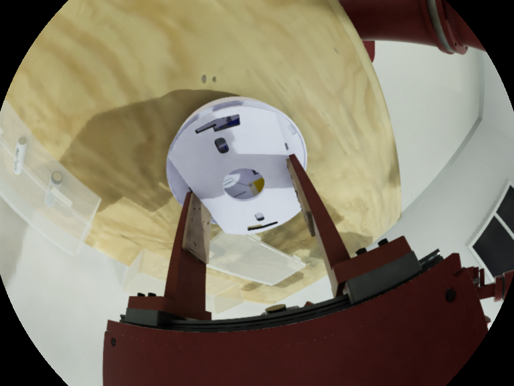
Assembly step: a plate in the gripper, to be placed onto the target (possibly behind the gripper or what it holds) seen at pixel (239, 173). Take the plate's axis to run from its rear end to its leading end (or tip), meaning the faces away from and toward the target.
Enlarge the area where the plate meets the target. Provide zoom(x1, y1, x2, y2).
zoom(110, 20, 400, 310)
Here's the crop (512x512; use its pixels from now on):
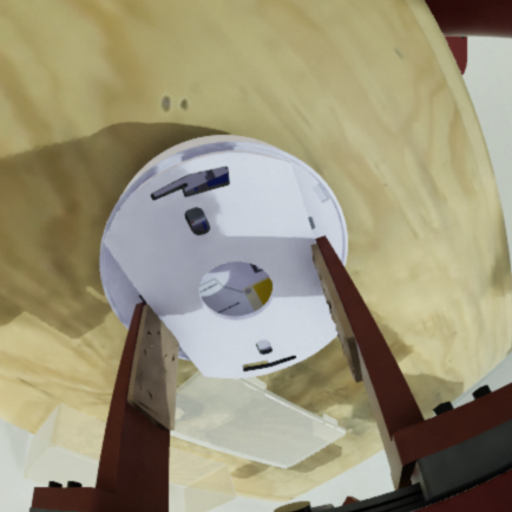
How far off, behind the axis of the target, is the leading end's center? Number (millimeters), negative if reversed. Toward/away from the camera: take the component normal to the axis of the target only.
-0.8
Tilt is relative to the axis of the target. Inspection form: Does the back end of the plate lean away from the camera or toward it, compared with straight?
The back end leans 2° away from the camera.
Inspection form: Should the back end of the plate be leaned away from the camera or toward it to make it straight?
The back end should be leaned 2° toward the camera.
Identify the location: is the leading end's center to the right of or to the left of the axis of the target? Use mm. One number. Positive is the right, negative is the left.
+0.3
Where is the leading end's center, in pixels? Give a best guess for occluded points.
[235, 289]
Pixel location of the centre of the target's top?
[228, 271]
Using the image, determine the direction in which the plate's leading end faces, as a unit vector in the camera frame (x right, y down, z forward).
[-0.08, -0.66, 0.75]
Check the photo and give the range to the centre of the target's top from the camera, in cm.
12.4 cm
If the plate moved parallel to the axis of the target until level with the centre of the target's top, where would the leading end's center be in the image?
[229, 269]
